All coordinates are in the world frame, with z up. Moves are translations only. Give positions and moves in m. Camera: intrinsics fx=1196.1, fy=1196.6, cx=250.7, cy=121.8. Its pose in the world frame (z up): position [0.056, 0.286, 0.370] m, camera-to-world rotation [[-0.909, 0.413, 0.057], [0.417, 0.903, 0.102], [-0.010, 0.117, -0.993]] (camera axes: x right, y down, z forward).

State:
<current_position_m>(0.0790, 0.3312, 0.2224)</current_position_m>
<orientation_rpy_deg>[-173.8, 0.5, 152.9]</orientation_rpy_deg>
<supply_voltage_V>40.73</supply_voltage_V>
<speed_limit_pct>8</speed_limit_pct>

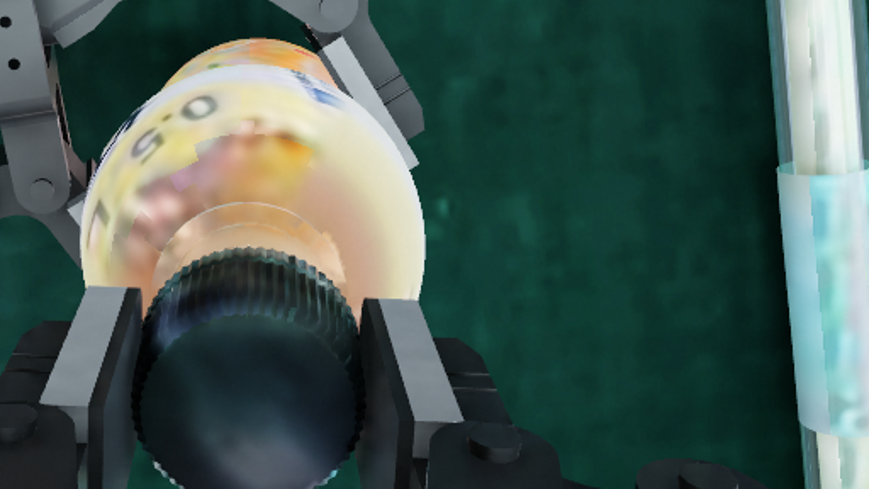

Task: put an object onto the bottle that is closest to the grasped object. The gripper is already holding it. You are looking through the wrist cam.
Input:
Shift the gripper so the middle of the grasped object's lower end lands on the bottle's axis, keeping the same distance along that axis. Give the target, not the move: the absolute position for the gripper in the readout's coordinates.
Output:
(0.0791, 0.3308, 0.2224)

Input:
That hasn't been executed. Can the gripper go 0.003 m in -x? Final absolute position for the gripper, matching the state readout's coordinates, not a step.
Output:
(0.0760, 0.3312, 0.2224)
